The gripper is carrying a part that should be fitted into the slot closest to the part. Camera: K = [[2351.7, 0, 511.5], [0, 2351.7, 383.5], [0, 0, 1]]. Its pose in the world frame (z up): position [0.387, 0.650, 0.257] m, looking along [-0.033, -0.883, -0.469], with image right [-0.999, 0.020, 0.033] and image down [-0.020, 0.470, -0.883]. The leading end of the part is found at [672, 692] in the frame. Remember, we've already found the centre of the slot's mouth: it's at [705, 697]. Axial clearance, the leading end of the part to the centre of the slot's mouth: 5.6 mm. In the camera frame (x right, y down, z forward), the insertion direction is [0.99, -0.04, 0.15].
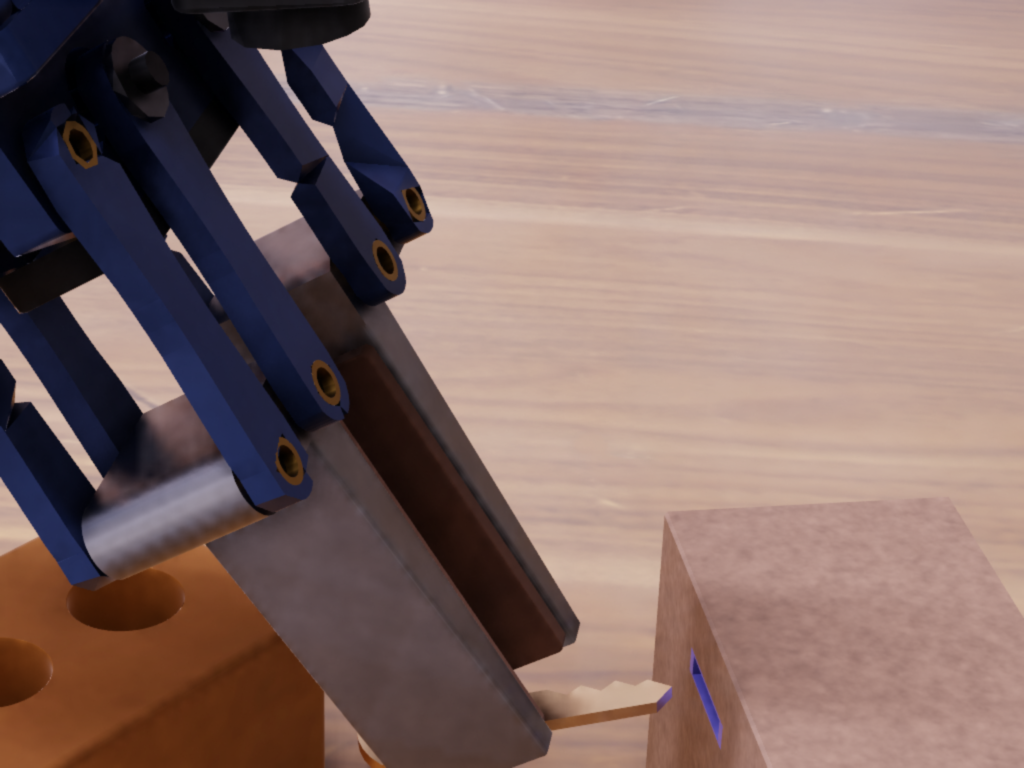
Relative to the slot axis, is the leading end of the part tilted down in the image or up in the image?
Up
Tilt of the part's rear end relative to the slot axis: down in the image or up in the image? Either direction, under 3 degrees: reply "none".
Down
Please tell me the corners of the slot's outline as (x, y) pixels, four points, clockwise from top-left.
[694, 655], [719, 721], [717, 740], [692, 674]
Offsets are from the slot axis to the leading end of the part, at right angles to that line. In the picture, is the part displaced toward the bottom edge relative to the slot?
No
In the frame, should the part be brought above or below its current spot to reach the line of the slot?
Below
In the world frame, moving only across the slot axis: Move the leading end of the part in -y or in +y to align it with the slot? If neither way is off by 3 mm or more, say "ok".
ok
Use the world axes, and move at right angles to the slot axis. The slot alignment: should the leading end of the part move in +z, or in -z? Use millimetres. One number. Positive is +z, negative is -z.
-2.8
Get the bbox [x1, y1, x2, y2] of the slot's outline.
[692, 655, 719, 740]
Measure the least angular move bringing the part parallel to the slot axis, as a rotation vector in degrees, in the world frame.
[1, -6, -1]
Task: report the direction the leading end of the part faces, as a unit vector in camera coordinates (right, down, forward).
[0.98, -0.13, 0.12]
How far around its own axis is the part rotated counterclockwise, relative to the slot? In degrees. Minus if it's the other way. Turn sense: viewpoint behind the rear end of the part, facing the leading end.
-1
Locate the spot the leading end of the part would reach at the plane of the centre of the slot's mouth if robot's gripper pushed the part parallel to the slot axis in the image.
[710, 689]
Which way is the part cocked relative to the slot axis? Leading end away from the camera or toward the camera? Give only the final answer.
Toward
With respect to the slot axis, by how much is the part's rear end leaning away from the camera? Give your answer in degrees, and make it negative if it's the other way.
3
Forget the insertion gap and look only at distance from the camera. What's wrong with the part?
Too close to the camera.
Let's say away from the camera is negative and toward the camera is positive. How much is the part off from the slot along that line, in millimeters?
+3.4 mm
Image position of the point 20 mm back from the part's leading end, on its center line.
[535, 713]
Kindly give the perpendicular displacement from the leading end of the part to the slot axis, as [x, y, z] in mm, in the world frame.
[0.3, -2.1, -2.8]
